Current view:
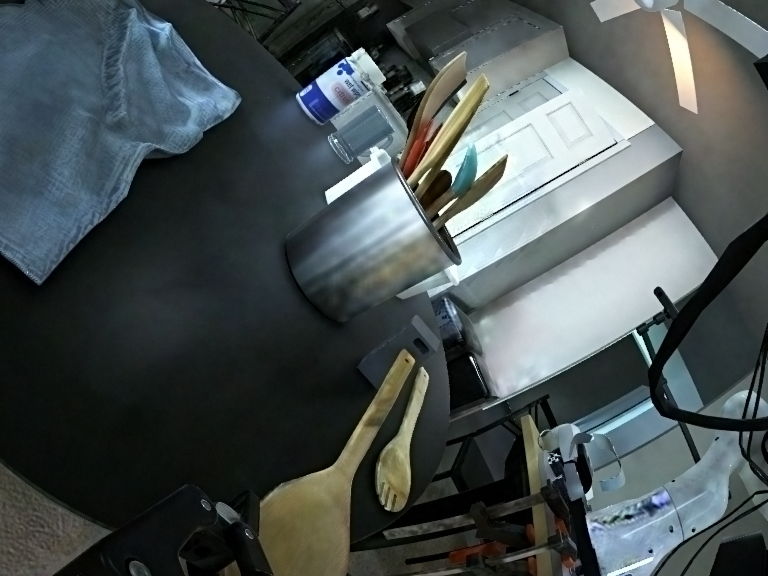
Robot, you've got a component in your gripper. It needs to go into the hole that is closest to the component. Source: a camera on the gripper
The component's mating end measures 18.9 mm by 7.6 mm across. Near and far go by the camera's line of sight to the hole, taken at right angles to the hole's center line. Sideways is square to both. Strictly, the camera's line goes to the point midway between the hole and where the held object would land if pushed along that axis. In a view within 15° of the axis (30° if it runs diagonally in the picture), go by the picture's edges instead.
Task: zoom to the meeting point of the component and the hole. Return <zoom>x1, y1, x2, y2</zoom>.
<zoom>330, 310, 430, 410</zoom>
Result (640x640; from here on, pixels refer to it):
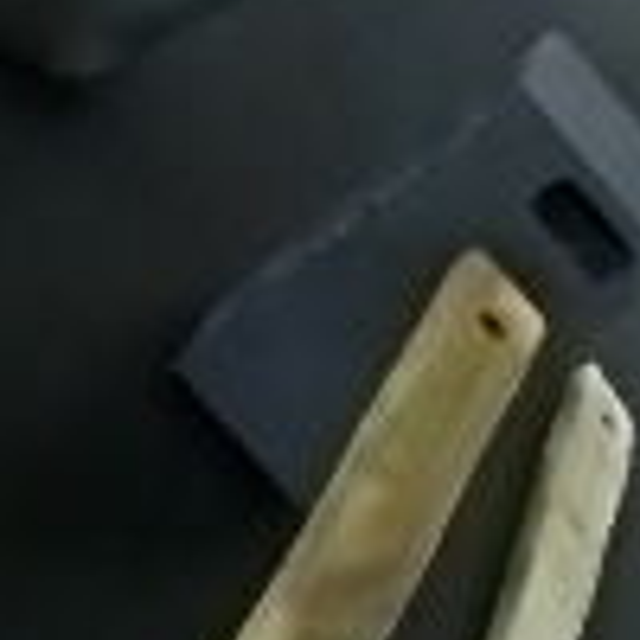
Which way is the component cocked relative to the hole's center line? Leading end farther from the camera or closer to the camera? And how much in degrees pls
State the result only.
Farther, 1°
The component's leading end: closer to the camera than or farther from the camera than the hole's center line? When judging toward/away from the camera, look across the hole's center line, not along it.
Farther
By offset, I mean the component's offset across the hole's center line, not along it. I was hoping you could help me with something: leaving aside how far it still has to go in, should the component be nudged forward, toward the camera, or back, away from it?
forward
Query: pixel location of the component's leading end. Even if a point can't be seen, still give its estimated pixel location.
(500, 293)
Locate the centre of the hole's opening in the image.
(583, 231)
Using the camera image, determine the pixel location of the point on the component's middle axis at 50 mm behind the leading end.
(436, 415)
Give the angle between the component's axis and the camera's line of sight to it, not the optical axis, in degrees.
24°
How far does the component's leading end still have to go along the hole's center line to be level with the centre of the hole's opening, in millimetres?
Can't tell exactly at this size: probably 0 to 35 mm. A closer look would settle it.
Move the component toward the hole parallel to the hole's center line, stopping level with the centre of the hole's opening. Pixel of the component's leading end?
(516, 263)
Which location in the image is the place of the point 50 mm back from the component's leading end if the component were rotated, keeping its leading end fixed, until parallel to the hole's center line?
(435, 418)
